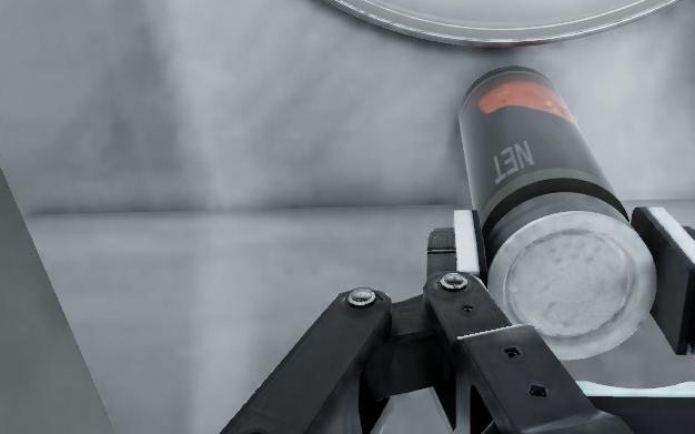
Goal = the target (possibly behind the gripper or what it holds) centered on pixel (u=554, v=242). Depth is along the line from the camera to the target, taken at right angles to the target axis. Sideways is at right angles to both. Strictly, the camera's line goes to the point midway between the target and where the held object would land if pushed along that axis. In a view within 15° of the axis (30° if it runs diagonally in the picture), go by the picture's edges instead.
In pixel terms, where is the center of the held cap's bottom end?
(559, 264)
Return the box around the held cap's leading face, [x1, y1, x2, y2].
[481, 192, 639, 330]
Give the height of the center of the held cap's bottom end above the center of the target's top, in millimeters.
9 mm
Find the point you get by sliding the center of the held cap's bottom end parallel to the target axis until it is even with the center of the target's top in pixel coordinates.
(552, 244)
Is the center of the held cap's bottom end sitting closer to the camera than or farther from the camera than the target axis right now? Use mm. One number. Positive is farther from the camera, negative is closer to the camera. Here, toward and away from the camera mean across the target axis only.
0
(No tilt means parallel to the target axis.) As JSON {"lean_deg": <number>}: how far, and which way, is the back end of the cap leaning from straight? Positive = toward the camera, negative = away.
{"lean_deg": 9}
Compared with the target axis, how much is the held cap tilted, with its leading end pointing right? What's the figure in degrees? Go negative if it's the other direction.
-3
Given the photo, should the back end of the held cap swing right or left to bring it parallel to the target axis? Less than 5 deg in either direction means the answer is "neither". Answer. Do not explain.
neither
